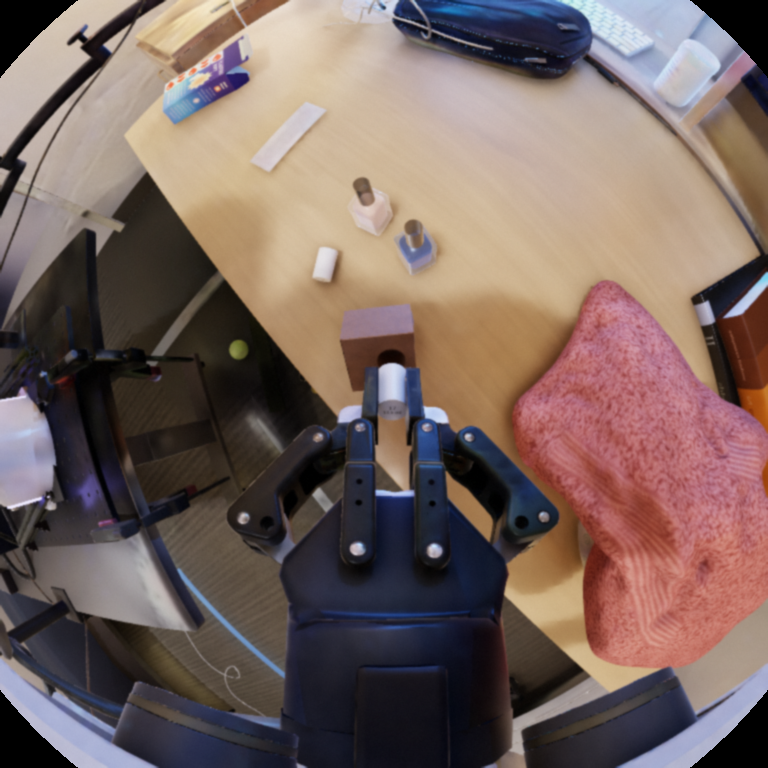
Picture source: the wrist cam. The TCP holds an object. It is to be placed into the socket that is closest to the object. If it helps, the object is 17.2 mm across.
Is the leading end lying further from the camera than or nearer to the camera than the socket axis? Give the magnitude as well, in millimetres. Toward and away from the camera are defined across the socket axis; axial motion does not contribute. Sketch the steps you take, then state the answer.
Leading end at (391, 374), socket at (391, 360)
Gap along the axis ≈ 19.3 mm
Pushed straight in, it lands at (391, 353)
Its miss has a component of 7.6 px nearer to the camera
Scale that way ≈ 1.25 px/mm
Offset = 7.6 / 1.25 = 6.1 mm
So: Nearer, 6.1 mm
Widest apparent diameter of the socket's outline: 29 px
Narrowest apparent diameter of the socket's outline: 22 px
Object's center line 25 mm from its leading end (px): (392, 407)
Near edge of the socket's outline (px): (390, 349)
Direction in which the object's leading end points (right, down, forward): [0.01, -0.70, 0.71]
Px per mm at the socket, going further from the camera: 1.2
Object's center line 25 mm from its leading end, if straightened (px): (393, 406)
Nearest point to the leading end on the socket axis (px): (392, 381)
